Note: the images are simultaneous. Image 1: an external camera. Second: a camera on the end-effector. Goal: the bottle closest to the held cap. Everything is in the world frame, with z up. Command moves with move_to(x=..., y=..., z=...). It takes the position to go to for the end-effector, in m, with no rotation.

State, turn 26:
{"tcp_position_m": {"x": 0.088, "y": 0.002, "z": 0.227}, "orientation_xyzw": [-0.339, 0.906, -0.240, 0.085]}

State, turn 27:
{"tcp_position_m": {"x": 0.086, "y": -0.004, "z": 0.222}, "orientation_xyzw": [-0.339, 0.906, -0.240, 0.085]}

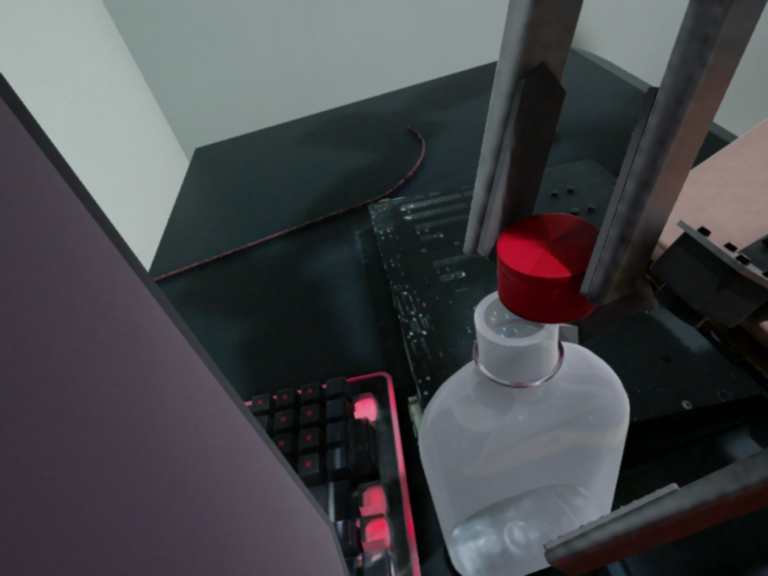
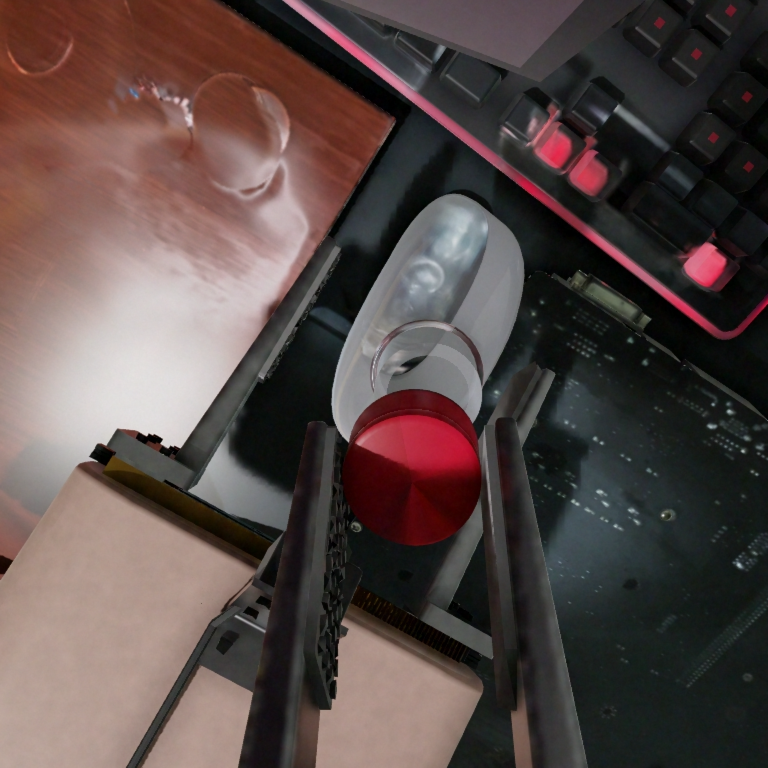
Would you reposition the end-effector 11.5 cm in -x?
move_to(x=-0.029, y=-0.004, z=0.222)

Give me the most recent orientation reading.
[-0.339, 0.906, -0.240, 0.085]

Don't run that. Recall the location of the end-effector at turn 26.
{"x": 0.088, "y": 0.002, "z": 0.227}
